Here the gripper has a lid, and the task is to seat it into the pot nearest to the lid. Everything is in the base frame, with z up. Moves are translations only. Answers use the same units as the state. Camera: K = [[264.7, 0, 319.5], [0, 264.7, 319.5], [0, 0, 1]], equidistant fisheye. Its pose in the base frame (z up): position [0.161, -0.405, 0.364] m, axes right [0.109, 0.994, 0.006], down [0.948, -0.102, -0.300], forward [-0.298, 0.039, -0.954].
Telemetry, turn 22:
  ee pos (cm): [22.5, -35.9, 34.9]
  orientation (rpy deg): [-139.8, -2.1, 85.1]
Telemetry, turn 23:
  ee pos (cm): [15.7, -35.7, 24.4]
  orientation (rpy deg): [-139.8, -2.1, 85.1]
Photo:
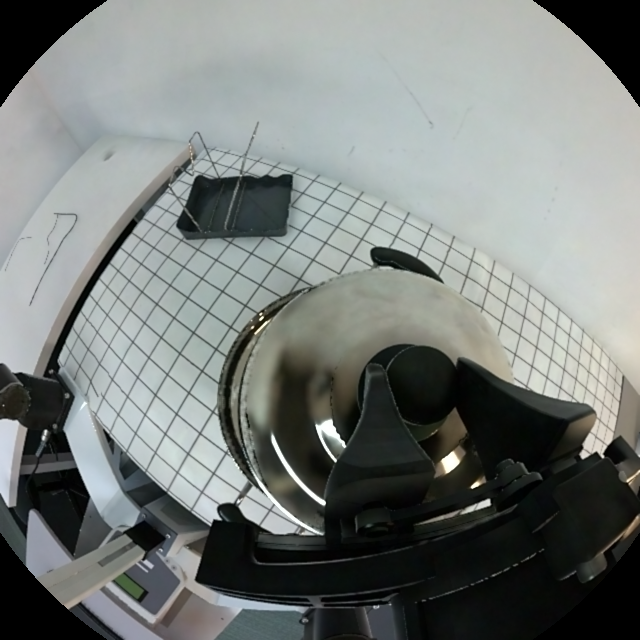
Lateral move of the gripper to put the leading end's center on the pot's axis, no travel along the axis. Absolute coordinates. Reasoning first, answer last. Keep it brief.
Now at [15.7, -35.7, 24.4]
Move by [-0.6, -3.0, 0.0]
x: 15.7 - 0.6 = 15.1
y: -35.7 - 3.0 = -38.7
z: 24.4 + 0.0 = 24.4
Answer: [15.1, -38.7, 24.4]
